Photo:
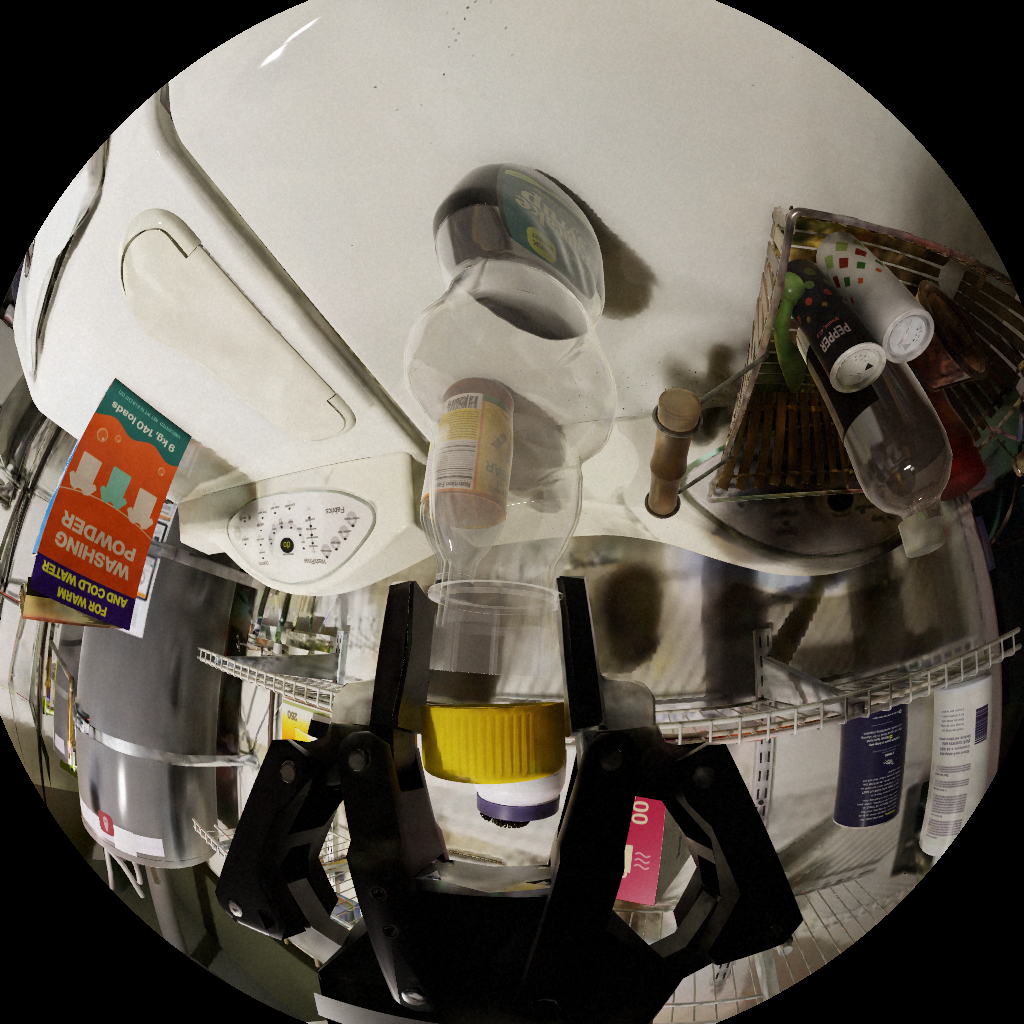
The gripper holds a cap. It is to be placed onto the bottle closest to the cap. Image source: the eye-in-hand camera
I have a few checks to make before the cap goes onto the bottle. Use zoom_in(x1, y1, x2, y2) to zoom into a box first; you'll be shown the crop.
zoom_in(400, 590, 640, 830)
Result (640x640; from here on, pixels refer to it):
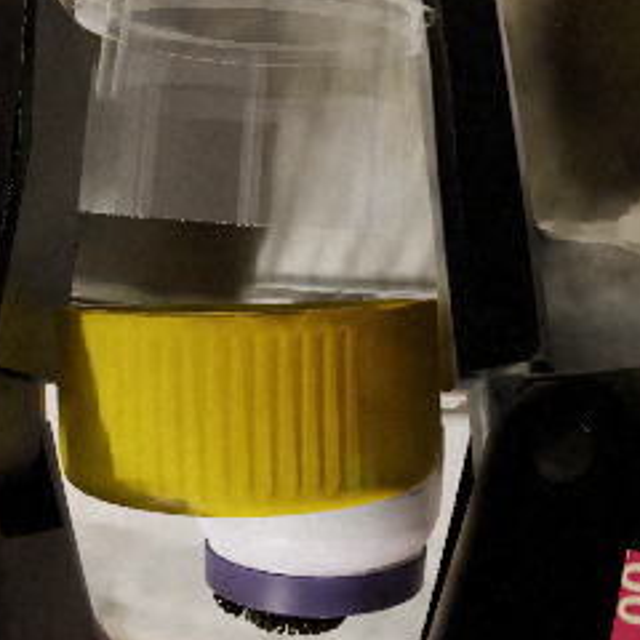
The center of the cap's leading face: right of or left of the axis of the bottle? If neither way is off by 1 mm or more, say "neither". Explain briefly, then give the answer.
Leading end at (245, 307), bottle at (245, 226)
Gap along the axis ≈ 7.7 mm
Pushed straight on, it lands at (250, 226)
Its miss has a component of 5.8 px right
Scale that way ≈ 11.13 px/mm
Offset = 5.8 / 11.13 = 0.5 mm
Final answer: neither
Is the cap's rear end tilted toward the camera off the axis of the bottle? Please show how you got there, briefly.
Leading end at (245, 307)
10 mm back along its center line: (249, 411)
If it were straight, that would be at (239, 410)
The difference has a component of 1.1 px toward the camera
At about 1.91 px/mm, that's 1.1 / 1.91 = 0.6 mm
Its rear end leans asin(0.6 / 10) = 3° that way, so its leading end points away from the camera
Final answer: Yes
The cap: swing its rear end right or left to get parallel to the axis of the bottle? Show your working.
Leading end at (245, 307)
10 mm back along its center line: (249, 411)
If it were straight, that would be at (239, 410)
The difference has a component of 10.0 px right
At about 11.05 px/mm, that's 10.0 / 11.05 = 0.9 mm
Its rear end leans asin(0.9 / 10) = 5° that way, so its leading end points left
Final answer: Left
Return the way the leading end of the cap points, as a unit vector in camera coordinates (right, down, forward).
[-0.04, -0.88, 0.46]
